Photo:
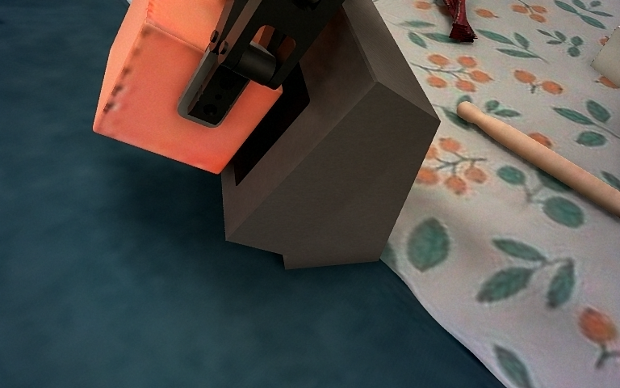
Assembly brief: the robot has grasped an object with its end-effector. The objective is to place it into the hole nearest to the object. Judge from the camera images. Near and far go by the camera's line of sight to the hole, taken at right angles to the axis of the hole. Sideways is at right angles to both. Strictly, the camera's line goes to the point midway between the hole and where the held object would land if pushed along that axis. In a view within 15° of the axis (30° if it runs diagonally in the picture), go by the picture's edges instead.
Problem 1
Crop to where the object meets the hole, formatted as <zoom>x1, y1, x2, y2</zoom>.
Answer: <zoom>70, 0, 350, 280</zoom>
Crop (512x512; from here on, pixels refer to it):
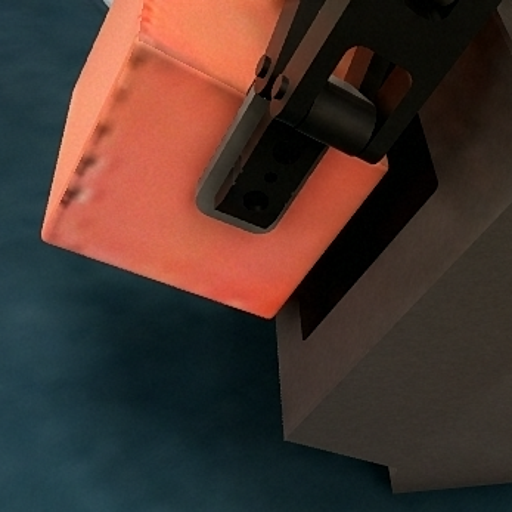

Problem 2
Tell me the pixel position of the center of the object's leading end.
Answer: [317, 174]

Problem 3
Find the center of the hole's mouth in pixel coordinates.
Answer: [350, 187]

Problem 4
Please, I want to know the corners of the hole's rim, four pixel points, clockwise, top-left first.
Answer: [396, 38], [439, 186], [302, 343], [287, 188]

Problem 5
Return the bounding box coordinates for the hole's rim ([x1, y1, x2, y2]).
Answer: [287, 38, 439, 343]

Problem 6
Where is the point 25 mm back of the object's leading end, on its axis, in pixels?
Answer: [245, 140]

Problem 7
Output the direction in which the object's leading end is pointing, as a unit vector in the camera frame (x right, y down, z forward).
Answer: [0.78, 0.29, 0.55]

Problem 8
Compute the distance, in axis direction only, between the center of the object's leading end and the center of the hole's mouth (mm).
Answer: 6.2

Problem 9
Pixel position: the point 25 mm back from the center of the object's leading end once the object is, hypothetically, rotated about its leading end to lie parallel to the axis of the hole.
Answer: [246, 139]

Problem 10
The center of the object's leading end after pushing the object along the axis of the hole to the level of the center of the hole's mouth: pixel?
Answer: [334, 182]

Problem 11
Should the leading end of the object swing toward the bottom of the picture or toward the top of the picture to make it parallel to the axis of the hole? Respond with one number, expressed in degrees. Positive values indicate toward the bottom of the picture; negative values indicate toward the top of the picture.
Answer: 0.4

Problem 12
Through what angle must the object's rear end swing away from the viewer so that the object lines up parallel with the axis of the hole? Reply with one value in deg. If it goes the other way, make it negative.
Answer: -1.1

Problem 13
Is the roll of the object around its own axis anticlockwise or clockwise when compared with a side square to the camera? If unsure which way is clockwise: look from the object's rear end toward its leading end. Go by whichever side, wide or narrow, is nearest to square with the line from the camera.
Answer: Clockwise

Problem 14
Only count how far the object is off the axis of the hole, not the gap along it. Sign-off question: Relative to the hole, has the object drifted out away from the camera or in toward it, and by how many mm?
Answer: Out away from the camera, 13.1 mm

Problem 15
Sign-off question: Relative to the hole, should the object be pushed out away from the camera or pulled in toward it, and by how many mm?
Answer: In toward the camera, 13.1 mm

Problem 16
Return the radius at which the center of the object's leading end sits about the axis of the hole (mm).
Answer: 13.1
